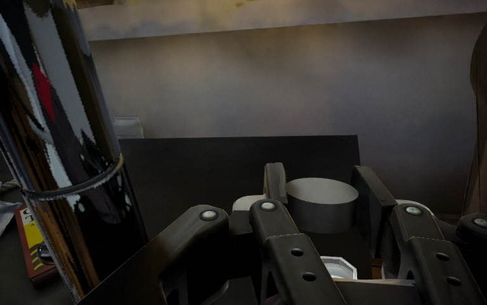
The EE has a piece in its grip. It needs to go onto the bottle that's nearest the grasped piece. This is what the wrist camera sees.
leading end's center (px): (318,216)
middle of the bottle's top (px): (330,274)
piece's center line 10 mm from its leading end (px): (320,194)
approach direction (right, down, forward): [0.12, 0.87, 0.48]
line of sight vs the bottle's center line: 43°
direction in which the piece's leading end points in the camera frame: [-0.02, 0.96, 0.27]
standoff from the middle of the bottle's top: 33.7 mm
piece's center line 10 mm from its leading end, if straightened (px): (317,197)
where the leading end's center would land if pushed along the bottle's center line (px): (320,274)
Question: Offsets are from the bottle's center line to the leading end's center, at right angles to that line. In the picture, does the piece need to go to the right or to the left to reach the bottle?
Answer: It needs to go to the right.
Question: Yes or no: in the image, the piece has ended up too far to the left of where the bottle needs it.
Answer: Yes
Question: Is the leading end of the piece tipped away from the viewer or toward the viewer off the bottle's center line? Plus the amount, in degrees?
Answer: toward, 15°
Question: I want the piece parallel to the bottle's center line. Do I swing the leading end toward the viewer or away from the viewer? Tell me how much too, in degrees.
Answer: away, 15°
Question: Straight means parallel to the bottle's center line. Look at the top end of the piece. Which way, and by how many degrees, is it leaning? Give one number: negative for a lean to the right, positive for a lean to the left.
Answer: -6°
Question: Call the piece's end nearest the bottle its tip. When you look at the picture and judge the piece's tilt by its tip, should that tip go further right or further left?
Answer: The tip should go further right.
